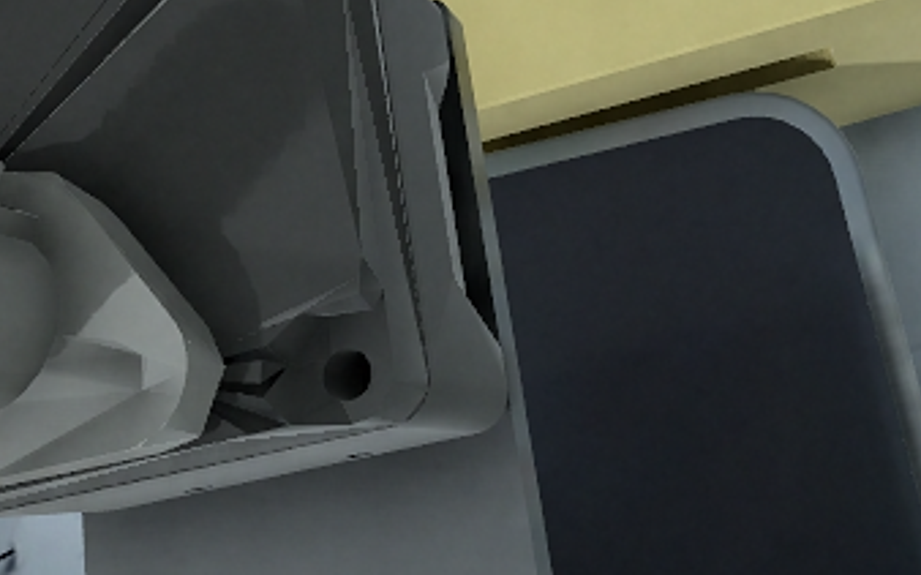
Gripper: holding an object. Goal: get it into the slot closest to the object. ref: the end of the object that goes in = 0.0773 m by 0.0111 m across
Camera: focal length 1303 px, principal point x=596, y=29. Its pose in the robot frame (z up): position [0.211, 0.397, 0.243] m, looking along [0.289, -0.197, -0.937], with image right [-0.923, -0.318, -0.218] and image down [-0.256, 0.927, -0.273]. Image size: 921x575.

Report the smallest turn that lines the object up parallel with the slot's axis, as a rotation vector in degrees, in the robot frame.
[3, 2, 1]
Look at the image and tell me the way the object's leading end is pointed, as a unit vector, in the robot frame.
[0.51, -0.86, 0.06]
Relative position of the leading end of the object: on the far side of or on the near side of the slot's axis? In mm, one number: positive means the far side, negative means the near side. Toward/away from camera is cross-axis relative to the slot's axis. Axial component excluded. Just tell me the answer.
-0.5
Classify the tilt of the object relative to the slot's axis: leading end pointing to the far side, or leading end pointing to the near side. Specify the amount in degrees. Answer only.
4° to the near side
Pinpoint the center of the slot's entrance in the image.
x=574, y=127
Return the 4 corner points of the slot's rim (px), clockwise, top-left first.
x=312, y=188, x=832, y=46, x=836, y=67, x=344, y=200
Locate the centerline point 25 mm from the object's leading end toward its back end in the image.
x=609, y=308
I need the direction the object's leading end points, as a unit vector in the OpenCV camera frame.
[-0.21, -0.94, 0.26]
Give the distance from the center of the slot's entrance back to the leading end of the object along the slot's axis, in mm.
1.6
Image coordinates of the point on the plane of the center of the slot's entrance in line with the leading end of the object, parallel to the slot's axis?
x=571, y=127
